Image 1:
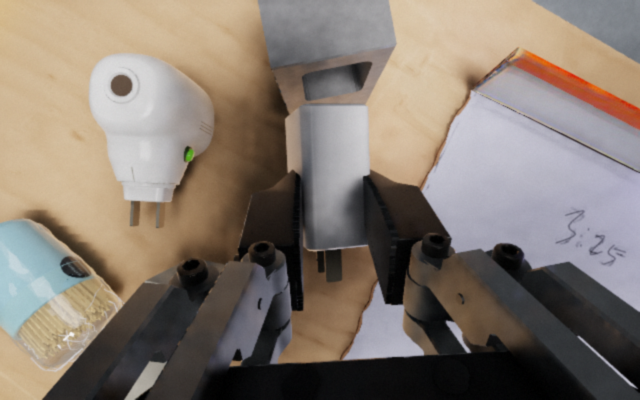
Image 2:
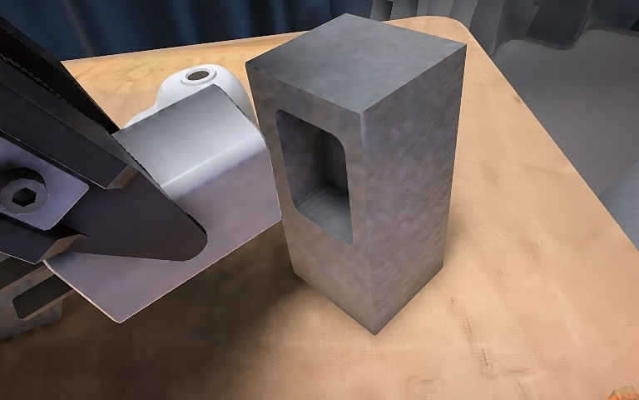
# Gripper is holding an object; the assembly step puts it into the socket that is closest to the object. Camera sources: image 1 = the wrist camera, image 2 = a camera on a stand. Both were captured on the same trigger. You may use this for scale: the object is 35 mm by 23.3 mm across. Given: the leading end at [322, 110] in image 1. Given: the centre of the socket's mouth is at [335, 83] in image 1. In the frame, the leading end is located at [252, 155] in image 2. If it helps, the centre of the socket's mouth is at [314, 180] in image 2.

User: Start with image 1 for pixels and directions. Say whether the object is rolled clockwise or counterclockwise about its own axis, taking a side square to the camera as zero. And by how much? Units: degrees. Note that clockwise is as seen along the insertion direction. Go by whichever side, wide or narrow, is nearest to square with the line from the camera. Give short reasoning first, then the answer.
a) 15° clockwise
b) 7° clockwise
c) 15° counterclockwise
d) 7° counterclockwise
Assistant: Across its leading end, its midline runs from [291, 110] to [353, 110]
Square to the camera, that would run from [290, 112] to [354, 109]
So it's rolled about 15° clockwise
Final answer: a
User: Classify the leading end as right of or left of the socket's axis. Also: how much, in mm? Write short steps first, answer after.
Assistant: Leading end at [322, 110], socket at [335, 83]
Gap along the axis ≈ 12.4 mm
Pushed straight in, it lands at [316, 77]
Its miss has a component of 17.5 px left
Scale that way ≈ 2.64 px/mm
Offset = 17.5 / 2.64 = 6.6 mm
Final answer: Left, 6.6 mm
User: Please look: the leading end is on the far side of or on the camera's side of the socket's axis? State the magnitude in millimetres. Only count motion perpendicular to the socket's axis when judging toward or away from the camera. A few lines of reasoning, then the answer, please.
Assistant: Image 1: leading end at [322, 110], socket at [335, 83]
Image 2: leading end at [252, 155], socket at [314, 180]
Let g be the gap along the axis, d the offset away from image 1's camera, and s the offset to the right in image 1
s ≈ -6.6 mm
In image 1 it looks 8.2 mm out along the axis: 0.96 g + 0.28 d + 0.01 s = 8.2
In image 2 it looks -14.0 mm across the axis (down is positive): 0.75 d + 0.66 s = -14.0
Solving: g = 12.4 mm, d = -12.9 mm
Final answer: Camera's side, 12.9 mm
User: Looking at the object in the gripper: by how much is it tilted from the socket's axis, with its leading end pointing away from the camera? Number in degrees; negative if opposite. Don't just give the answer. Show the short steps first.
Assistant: If it were straight, the object would be seen about 77° from end-on
It's seen about 82° from end-on
Its back end leans 82 - 77 = 5° away from the camera, so its leading end points towards the camera
Final answer: -5
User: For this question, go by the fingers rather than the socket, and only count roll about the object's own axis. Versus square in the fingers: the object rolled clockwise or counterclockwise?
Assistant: Clockwise
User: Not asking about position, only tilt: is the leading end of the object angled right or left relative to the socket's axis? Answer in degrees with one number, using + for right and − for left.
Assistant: 9
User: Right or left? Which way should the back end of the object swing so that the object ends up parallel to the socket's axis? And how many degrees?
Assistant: Right, 9°
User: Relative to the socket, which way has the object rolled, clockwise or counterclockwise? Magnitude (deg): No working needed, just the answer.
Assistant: Clockwise, 14°
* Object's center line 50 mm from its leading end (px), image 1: [327, 245]
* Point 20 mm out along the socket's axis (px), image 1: [344, 133]
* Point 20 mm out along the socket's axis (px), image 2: [257, 220]
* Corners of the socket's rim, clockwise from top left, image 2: [272, 105], [343, 139], [353, 249], [294, 209]
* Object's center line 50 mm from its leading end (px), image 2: [56, 268]
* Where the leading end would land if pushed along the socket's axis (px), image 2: [289, 132]
